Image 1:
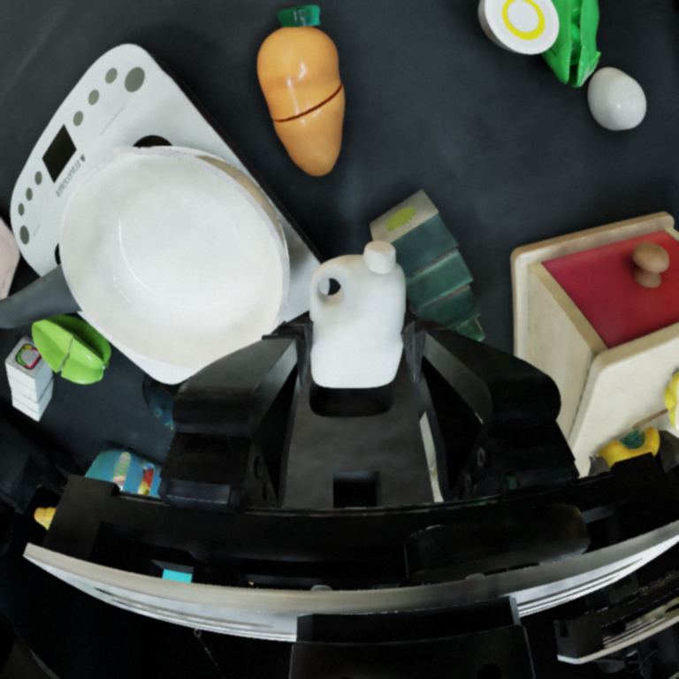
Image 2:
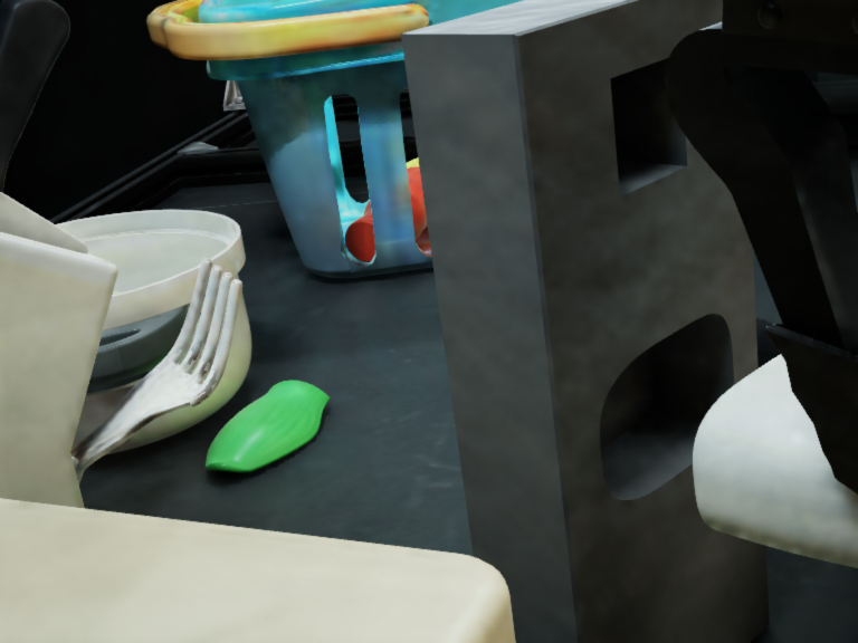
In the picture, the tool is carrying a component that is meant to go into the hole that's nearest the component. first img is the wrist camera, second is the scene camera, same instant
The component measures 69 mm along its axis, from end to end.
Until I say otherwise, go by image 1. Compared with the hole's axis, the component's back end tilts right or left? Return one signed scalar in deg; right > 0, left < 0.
1

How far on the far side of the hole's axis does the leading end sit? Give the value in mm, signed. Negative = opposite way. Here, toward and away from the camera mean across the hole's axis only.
1.8

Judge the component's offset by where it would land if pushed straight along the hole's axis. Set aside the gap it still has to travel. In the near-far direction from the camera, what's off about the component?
It's too far from the camera.

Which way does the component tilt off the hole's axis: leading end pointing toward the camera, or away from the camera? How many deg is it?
Away, 2°

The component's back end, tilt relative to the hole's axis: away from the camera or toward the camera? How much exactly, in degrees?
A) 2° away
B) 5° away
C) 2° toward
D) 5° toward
C

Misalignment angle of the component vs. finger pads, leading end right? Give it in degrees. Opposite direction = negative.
-2

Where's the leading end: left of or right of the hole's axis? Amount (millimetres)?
Right, 0.1 mm
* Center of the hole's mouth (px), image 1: (351, 394)
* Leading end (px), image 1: (353, 367)
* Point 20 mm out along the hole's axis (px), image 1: (353, 368)
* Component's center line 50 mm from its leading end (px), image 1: (360, 285)
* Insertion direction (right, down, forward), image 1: [-0.02, 0.75, 0.66]
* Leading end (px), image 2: (754, 437)
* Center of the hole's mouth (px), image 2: (671, 408)
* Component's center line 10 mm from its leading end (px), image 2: (802, 448)
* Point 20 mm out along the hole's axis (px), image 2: (760, 430)
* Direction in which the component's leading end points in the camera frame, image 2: [-0.69, -0.13, 0.71]
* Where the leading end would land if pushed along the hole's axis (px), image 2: (670, 416)
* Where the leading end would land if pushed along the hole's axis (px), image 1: (351, 391)
